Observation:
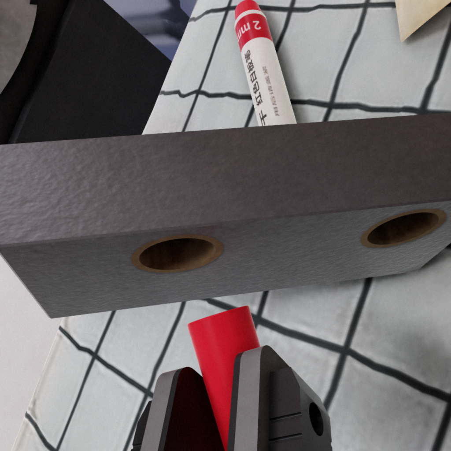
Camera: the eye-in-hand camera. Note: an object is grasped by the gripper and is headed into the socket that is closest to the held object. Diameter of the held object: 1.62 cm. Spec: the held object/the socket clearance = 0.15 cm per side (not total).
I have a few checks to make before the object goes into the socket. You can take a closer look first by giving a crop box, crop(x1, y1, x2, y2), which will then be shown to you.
crop(110, 190, 310, 390)
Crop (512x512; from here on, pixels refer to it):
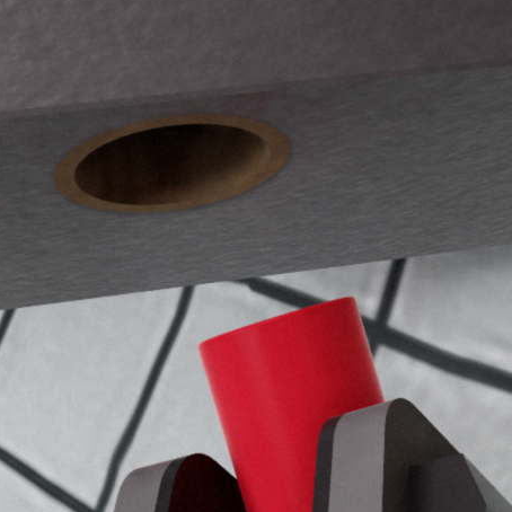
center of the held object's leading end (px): [275, 320]
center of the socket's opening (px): [173, 167]
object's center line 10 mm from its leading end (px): [305, 420]
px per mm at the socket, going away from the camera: 4.0
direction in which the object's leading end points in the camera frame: [-0.29, -0.93, 0.21]
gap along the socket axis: 14.8 mm
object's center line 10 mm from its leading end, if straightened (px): [292, 421]
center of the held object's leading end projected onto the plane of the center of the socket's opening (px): [253, 182]

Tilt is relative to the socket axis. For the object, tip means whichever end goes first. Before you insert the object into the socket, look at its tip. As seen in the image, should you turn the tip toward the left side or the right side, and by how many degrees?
The right side, 7.6 degrees

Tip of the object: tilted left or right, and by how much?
Left by 7.6°

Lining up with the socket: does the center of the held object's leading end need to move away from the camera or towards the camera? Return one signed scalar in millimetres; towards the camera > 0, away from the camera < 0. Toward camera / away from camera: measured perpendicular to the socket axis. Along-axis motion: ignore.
7.1

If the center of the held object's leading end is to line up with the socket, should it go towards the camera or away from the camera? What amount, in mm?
towards, 7.1 mm

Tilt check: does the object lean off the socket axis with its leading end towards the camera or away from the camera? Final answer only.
towards

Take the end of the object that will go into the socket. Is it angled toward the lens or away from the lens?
Toward the lens
